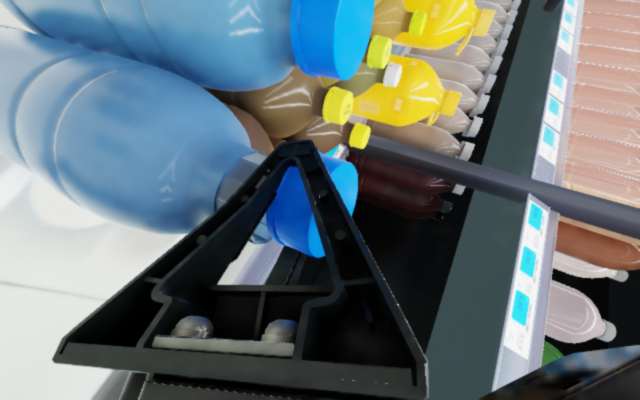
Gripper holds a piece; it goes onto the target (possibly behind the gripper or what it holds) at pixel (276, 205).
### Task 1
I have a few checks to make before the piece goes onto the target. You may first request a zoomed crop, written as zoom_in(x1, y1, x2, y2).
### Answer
zoom_in(180, 110, 360, 290)
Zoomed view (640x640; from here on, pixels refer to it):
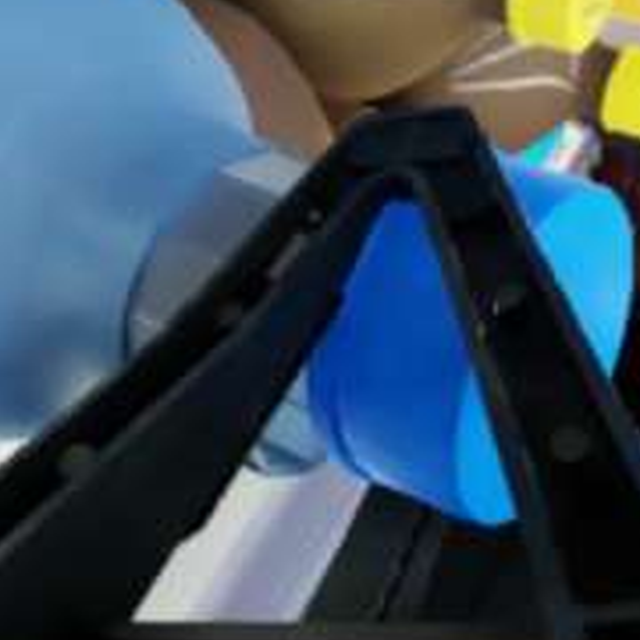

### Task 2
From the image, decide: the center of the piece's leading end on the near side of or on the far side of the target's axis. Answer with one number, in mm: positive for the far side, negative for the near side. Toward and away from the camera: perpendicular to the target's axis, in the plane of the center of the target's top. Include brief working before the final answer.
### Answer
Leading end at x=426, y=311, target at x=342, y=338
Gap along the axis ≈ 5.6 mm
Pushed straight on, it lands at x=389, y=296
Its miss has a component of 25.6 px to the far side
Scale that way ≈ 3.7 px/mm
Offset = 25.6 / 3.7 = 6.9 mm
Answer: +6.9

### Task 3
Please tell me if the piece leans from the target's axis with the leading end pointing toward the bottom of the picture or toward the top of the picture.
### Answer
down

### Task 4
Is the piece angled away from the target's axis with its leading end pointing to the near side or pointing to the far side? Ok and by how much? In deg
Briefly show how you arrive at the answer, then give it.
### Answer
If it were straight, the piece would be seen about 67° from end-on
It's seen about 59° from end-on
Its back end leans 67 - 59 = 8° to the near side, so its leading end points to the far side
Answer: far side, 8°

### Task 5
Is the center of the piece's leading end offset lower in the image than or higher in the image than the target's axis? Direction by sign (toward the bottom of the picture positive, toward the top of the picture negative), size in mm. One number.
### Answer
-7.0

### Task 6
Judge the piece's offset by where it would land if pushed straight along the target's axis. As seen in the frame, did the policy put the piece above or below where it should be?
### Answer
Above
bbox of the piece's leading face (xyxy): [305, 138, 516, 475]
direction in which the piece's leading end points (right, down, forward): [-0.84, -0.30, 0.44]
